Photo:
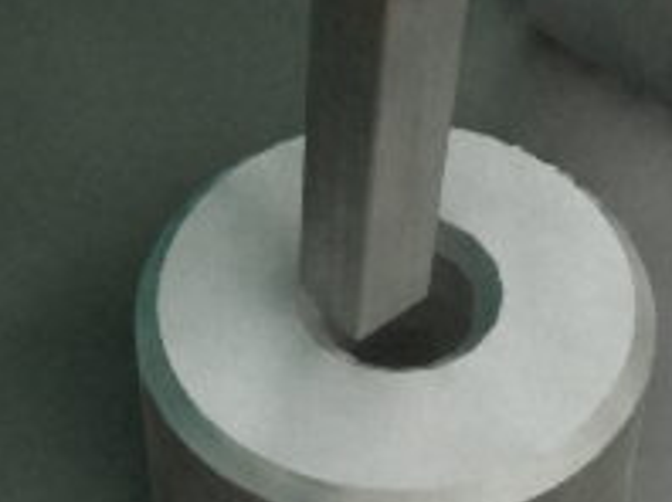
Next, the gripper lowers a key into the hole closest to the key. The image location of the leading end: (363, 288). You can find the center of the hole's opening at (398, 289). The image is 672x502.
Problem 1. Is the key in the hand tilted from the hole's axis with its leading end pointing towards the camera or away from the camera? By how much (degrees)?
Away, 6°
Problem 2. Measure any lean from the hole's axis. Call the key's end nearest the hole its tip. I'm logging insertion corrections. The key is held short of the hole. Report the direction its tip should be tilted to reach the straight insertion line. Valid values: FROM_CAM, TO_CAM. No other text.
TO_CAM
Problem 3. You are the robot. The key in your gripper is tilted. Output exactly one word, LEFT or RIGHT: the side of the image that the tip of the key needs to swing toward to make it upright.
RIGHT
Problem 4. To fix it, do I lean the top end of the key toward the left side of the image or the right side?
Left side
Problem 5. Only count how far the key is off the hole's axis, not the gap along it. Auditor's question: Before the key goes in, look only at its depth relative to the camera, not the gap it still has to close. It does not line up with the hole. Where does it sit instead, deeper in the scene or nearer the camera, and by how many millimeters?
Nearer the camera, 3.8 mm
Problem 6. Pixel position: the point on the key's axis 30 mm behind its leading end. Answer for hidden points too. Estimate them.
(385, 40)
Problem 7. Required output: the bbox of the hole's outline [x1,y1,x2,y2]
[301, 217, 495, 366]
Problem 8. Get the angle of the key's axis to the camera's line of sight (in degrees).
35°
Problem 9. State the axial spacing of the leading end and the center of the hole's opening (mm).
4.4 mm
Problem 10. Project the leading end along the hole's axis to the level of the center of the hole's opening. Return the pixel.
(362, 323)
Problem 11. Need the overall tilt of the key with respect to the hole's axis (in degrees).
6°
